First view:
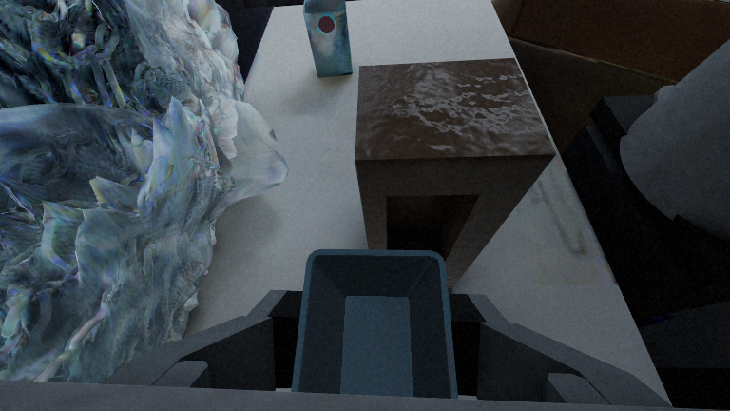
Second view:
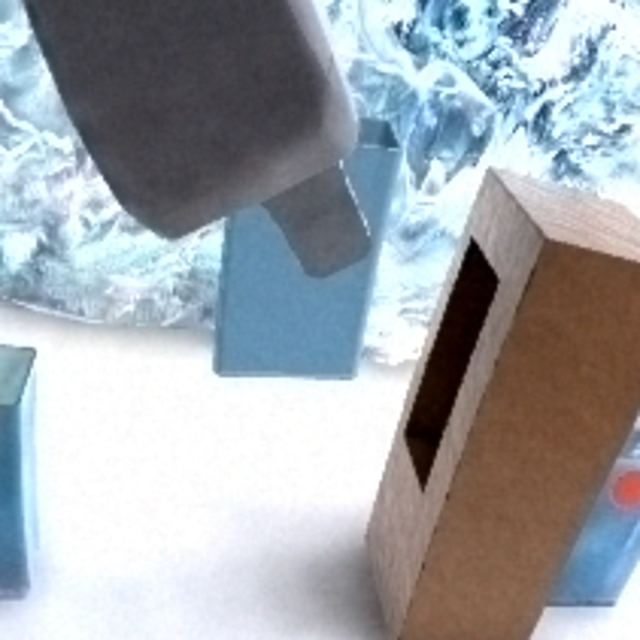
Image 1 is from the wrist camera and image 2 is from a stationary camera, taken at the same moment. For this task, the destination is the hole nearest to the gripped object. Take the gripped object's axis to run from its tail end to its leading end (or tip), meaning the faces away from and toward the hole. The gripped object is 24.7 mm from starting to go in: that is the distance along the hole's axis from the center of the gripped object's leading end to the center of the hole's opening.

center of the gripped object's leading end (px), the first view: [376, 278]
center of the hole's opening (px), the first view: [421, 237]
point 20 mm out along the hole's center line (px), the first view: [426, 283]
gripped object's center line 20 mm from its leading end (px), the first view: [375, 346]
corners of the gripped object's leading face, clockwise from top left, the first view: [309, 248], [442, 250], [410, 294], [344, 292]
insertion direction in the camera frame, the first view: [0.02, -0.86, 0.51]
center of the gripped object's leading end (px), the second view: [373, 250]
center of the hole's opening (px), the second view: [445, 366]
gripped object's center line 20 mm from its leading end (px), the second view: [301, 245]
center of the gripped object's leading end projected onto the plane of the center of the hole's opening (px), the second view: [455, 266]
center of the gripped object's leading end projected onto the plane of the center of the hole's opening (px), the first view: [376, 213]

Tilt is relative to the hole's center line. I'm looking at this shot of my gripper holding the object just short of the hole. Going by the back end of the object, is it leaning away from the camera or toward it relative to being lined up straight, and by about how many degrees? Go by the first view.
Away from the camera, 6°

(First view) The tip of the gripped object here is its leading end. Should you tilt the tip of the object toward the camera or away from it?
away

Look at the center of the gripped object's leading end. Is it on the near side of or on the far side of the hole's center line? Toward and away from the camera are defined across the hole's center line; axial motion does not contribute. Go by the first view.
near side

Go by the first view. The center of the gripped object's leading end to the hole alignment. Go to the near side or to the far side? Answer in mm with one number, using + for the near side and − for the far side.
-23.8

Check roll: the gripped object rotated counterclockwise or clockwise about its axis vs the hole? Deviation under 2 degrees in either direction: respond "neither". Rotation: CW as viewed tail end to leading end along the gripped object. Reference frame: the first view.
neither

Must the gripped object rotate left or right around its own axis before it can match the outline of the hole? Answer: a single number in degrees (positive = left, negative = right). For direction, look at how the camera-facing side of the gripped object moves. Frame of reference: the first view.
1
